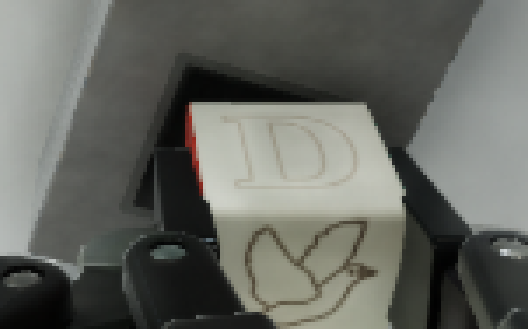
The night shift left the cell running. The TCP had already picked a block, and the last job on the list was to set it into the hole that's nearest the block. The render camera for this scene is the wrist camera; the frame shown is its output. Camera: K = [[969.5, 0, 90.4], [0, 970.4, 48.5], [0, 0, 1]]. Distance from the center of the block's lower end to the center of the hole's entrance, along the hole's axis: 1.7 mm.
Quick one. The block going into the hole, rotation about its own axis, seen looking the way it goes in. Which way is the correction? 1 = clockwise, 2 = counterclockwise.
1
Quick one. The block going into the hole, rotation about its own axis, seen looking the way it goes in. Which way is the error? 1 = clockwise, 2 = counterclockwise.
2
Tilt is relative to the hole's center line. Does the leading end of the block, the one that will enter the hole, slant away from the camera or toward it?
toward
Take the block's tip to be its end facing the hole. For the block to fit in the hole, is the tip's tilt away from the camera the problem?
No
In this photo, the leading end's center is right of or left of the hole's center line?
right
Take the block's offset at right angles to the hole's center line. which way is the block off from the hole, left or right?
right
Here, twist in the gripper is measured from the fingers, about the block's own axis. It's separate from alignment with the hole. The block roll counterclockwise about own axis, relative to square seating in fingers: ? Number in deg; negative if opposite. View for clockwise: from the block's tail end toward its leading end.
-1
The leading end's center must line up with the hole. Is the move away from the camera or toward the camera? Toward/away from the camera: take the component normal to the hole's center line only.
toward
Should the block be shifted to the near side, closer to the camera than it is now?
Yes
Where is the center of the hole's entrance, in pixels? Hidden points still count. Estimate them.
[241, 159]
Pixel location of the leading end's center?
[268, 168]
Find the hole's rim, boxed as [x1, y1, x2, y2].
[132, 63, 355, 247]
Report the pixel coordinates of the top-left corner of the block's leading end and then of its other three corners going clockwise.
[187, 99], [365, 99], [343, 232], [179, 232]
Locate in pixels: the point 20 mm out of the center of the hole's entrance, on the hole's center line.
[255, 224]
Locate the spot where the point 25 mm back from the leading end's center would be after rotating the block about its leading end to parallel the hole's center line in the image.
[291, 254]
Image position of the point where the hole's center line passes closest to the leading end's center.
[242, 164]
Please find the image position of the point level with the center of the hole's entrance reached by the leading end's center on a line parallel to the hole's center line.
[267, 163]
